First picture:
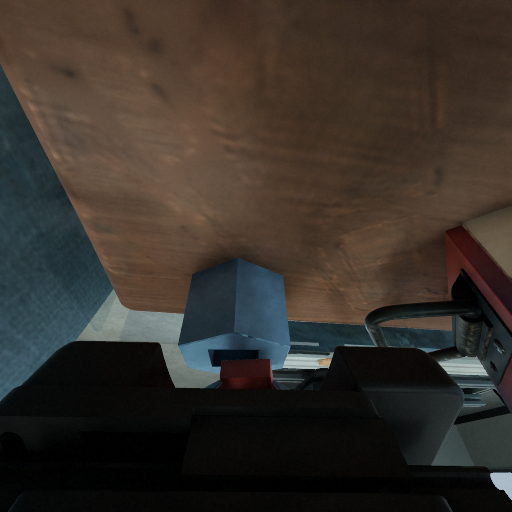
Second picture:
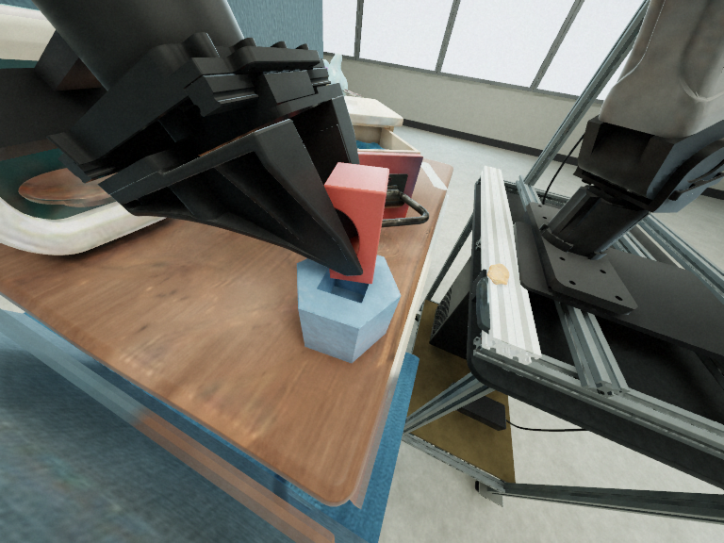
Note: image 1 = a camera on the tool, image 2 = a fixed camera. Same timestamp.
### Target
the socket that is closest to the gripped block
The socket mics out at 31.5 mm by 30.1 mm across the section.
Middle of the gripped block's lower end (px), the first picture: (248, 367)
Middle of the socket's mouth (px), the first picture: (235, 358)
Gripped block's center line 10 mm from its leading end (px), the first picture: (248, 385)
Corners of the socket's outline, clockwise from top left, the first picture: (207, 349), (261, 349), (258, 366), (212, 366)
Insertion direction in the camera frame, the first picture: [-0.01, -0.74, 0.67]
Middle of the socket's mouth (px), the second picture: (347, 278)
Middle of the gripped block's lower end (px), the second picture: (354, 265)
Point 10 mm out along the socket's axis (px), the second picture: (348, 268)
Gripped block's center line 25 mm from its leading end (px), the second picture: (356, 236)
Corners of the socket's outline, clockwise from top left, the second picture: (335, 257), (374, 269), (361, 303), (316, 288)
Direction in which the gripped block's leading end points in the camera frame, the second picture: [-0.06, 0.69, 0.72]
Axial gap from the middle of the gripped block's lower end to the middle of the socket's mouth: 4.9 mm
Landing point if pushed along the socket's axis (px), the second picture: (353, 270)
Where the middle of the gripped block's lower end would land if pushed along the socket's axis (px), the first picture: (248, 359)
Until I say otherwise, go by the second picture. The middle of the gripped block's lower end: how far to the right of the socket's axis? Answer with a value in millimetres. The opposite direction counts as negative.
3.9
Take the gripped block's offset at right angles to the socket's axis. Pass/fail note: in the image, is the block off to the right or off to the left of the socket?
Off to the right
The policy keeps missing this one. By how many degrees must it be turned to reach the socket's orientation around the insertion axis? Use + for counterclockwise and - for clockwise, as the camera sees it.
-9°
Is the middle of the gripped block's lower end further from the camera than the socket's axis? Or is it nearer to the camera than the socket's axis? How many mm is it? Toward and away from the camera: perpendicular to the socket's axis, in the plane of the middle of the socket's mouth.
7.7 mm further
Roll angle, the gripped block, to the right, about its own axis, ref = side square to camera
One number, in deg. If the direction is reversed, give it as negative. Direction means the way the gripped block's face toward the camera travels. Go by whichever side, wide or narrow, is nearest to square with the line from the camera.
-7
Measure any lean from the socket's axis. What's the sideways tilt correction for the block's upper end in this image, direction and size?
Right, 3°
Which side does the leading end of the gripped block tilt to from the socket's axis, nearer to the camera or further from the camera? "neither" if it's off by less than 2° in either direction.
neither
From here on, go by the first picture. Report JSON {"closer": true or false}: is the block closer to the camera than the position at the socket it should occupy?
{"closer": false}
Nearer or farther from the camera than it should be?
farther
